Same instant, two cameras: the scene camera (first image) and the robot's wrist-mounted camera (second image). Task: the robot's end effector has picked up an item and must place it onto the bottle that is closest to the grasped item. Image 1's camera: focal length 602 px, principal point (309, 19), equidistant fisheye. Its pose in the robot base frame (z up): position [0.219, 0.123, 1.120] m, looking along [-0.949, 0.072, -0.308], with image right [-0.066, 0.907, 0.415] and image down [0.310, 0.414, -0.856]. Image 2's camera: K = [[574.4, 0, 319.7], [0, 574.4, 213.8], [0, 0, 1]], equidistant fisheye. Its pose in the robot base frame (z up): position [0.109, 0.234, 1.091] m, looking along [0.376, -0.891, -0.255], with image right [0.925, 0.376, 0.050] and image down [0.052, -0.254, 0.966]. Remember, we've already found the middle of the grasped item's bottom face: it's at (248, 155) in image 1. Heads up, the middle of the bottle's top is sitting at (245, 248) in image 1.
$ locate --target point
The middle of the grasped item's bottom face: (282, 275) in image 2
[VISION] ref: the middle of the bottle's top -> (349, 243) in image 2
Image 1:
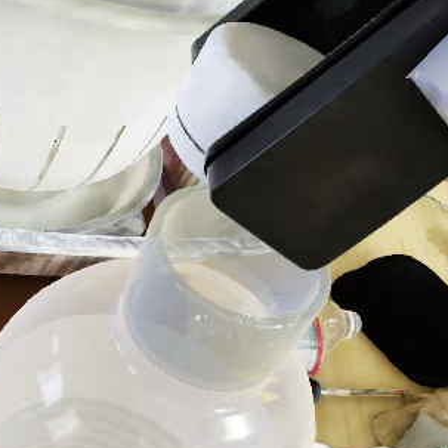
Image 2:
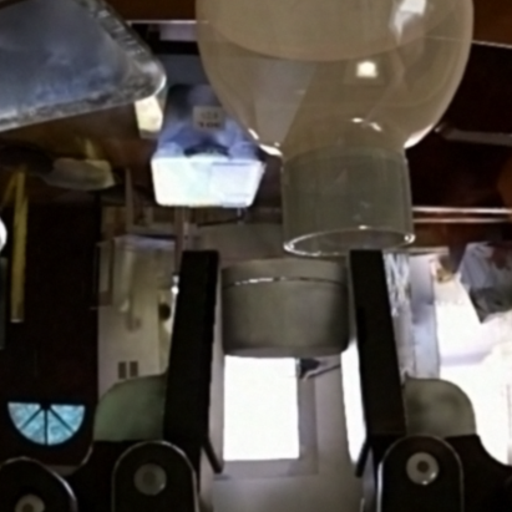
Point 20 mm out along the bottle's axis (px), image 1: (307, 133)
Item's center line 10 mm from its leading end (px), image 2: (284, 326)
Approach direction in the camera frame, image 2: [-0.05, -0.97, 0.25]
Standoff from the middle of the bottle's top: 5.9 mm
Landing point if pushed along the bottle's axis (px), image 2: (281, 245)
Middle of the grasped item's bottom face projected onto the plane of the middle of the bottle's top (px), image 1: (233, 184)

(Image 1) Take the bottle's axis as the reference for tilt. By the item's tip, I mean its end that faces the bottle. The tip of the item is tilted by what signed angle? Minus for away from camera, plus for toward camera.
+3°

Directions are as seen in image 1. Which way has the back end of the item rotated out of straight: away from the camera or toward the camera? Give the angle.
Away from the camera, 3°

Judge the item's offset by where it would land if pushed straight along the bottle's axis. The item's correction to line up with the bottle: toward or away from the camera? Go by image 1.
Toward

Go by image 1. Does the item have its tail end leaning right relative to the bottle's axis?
Yes

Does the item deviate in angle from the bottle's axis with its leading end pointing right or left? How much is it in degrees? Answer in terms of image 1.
4° left
